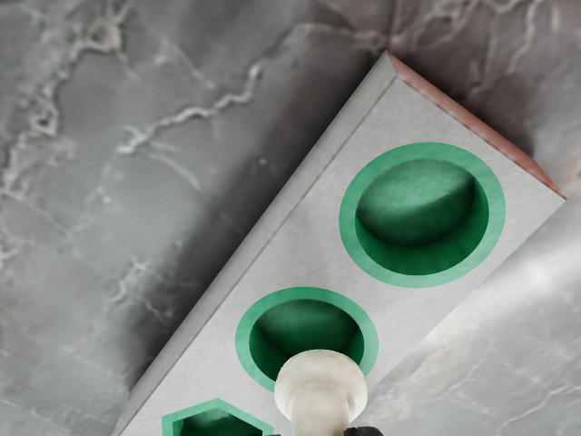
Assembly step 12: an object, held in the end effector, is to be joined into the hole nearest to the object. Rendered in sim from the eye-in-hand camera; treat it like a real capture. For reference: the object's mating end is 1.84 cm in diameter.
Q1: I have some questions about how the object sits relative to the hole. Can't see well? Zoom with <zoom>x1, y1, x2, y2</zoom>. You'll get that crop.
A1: <zoom>200, 156, 480, 436</zoom>
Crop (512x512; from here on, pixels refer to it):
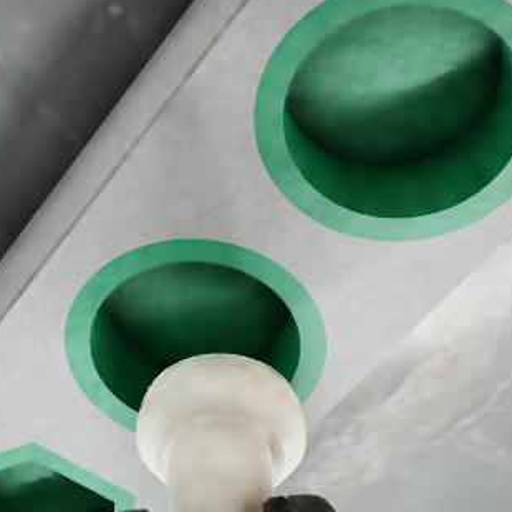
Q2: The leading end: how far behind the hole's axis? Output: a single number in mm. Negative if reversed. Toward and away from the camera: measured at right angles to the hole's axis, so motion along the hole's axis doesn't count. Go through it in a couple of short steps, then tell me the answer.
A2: Leading end at (220, 407), hole at (194, 348)
Gap along the axis ≈ 3.1 mm
Pushed straight in, it lands at (220, 387)
Its miss has a component of 38.3 px away from the viewer
Scale that way ≈ 6.86 px/mm
Offset = 38.3 / 6.86 = 5.6 mm
Answer: 5.6
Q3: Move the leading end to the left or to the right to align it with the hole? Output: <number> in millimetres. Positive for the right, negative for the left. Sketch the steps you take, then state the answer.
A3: Leading end at (220, 407), hole at (194, 348)
Gap along the axis ≈ 3.1 mm
Pushed straight in, it lands at (220, 387)
Its miss has a component of 27.5 px to the right
Scale that way ≈ 8.82 px/mm
Offset = 27.5 / 8.82 = 3.1 mm
Answer: -3.1
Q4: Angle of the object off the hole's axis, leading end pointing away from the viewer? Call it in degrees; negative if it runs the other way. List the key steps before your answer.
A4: Leading end at (220, 407)
10 mm back along its center line: (220, 480)
If it were straight, that would be at (219, 475)
The difference has a component of 5.0 px away from the viewer
At about 7.04 px/mm, that's 5.0 / 7.04 = 0.7 mm
Its tail end leans asin(0.7 / 10) = 4° that way, so its leading end points toward the viewer
Answer: -4
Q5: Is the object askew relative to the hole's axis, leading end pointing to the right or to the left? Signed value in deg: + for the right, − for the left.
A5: -1
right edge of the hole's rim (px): (300, 352)
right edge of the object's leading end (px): (300, 409)
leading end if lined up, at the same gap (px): (193, 367)
